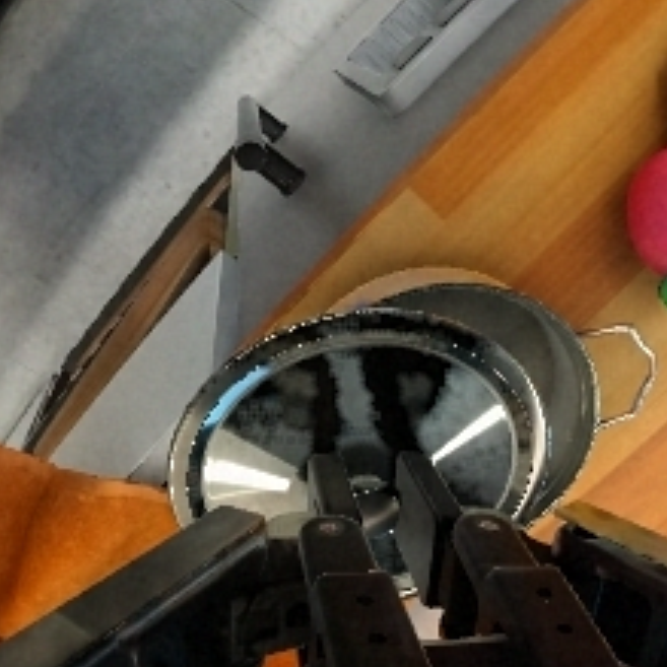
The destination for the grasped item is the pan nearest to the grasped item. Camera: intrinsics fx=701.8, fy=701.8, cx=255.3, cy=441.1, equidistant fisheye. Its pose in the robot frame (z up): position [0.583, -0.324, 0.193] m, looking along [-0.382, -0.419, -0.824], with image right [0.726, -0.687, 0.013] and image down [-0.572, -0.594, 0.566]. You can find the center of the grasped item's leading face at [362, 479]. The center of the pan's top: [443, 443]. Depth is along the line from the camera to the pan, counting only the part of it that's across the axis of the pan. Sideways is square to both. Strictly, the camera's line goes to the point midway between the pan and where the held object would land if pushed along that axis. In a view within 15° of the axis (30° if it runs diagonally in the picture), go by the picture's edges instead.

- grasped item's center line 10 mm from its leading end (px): [367, 506]
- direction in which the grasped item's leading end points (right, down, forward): [-0.01, -0.61, 0.79]
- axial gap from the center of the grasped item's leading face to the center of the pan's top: 21.7 mm
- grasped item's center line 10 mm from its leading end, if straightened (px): [368, 504]
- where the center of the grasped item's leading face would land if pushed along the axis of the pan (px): [352, 432]
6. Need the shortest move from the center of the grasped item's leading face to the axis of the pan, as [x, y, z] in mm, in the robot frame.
[16.9, -21.8, 0.0]
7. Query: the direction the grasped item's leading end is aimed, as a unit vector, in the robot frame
[0.04, 0.04, -1.00]
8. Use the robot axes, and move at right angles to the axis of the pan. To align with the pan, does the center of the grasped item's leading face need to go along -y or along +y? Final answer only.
-y
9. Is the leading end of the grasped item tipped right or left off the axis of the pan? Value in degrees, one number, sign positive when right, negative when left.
+1
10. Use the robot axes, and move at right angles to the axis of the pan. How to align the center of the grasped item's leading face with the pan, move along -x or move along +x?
+x
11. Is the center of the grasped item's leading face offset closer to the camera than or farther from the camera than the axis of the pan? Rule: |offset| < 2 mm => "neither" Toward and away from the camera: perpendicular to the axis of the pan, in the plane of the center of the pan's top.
closer
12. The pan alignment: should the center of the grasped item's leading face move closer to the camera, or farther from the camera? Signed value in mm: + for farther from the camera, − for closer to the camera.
+13.7
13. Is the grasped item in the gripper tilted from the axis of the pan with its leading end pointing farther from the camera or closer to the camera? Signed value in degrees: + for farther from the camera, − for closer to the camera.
-3
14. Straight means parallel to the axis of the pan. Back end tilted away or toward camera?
away
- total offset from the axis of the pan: 27.6 mm
